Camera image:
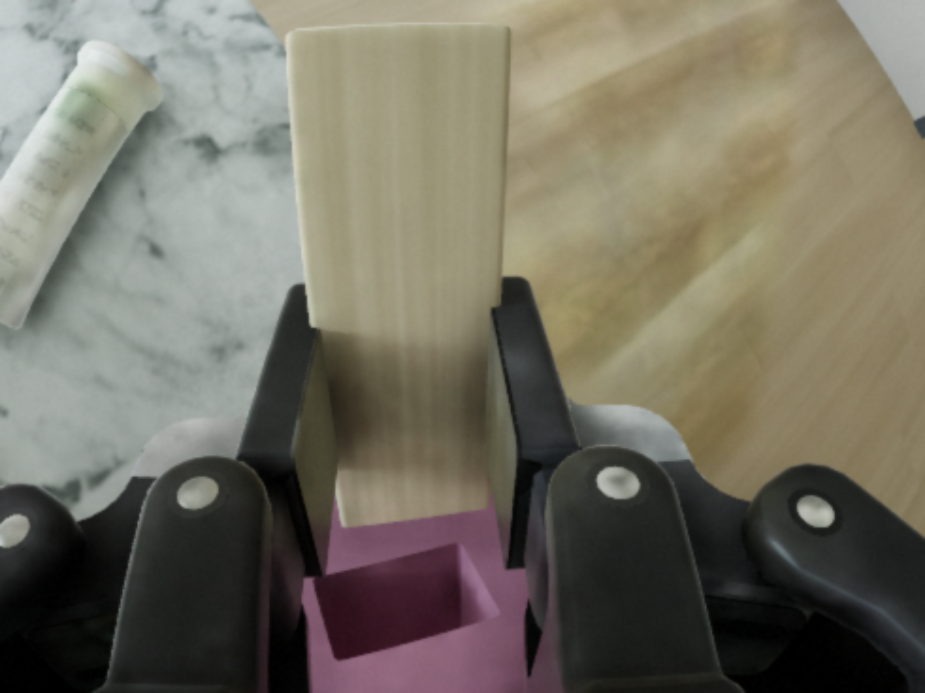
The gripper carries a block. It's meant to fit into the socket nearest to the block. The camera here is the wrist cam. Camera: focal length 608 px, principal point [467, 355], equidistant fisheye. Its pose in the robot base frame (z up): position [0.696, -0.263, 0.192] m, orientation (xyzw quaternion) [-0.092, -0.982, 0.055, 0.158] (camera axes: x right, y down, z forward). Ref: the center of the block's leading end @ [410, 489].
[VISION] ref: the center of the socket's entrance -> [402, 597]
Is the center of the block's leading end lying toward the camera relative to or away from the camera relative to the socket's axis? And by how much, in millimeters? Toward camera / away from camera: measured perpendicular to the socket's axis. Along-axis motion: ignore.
Away, 12.6 mm

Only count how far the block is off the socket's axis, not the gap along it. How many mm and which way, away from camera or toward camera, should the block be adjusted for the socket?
12.6 mm toward the camera.

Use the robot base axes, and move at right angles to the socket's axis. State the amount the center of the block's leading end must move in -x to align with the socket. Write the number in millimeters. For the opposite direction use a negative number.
-5.7

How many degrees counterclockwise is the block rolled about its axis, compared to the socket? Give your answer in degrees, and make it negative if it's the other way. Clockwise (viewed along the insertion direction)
-9

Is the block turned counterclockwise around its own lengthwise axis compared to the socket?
No

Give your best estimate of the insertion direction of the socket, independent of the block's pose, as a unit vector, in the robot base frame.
[0.00, 0.82, -0.57]

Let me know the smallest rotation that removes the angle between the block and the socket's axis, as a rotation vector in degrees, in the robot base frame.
[4, -1, -1]

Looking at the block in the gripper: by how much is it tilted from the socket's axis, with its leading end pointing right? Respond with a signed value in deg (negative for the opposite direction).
0

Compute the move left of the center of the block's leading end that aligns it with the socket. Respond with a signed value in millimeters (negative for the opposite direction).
2.8

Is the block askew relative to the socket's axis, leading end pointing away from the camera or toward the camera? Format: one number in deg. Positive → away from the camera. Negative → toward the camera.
4

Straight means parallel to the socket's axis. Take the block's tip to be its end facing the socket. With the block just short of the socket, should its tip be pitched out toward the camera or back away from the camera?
Out toward the camera
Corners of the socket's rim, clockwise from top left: [311, 578], [460, 541], [501, 614], [335, 662]
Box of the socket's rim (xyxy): [311, 541, 501, 662]
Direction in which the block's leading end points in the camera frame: [-0.02, 0.85, 0.53]
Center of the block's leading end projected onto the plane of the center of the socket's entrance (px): [414, 545]
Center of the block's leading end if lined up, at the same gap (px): [397, 541]
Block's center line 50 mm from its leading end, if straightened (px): [396, 201]
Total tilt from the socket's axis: 4°
